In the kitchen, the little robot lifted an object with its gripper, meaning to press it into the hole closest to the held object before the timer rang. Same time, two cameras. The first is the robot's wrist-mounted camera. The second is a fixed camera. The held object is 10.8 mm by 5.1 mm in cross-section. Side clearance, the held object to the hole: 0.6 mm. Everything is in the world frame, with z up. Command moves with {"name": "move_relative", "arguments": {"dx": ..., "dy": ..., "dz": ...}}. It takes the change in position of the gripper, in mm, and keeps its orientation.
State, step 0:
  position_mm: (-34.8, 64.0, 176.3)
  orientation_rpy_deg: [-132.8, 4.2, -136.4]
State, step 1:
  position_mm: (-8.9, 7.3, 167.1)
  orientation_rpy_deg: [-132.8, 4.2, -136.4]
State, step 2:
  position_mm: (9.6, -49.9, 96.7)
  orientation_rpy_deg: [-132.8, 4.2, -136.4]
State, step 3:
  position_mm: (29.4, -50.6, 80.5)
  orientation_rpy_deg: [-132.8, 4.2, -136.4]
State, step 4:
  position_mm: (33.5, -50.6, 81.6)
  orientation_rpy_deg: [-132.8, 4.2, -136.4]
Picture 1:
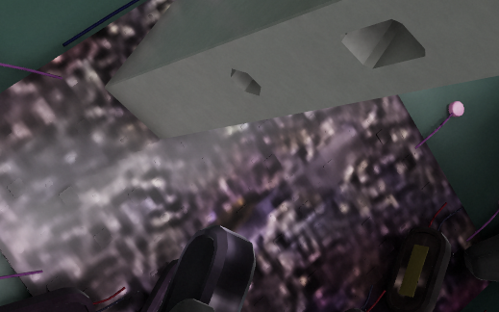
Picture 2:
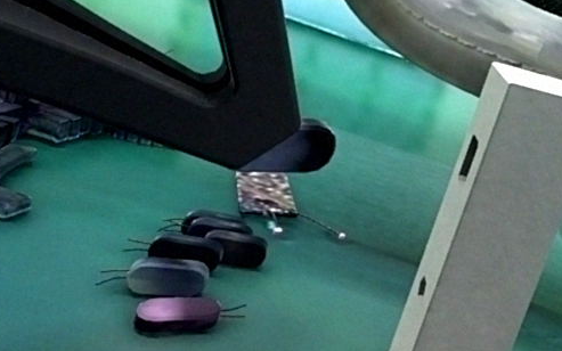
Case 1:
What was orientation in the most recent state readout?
[-132.8, 4.2, -136.4]
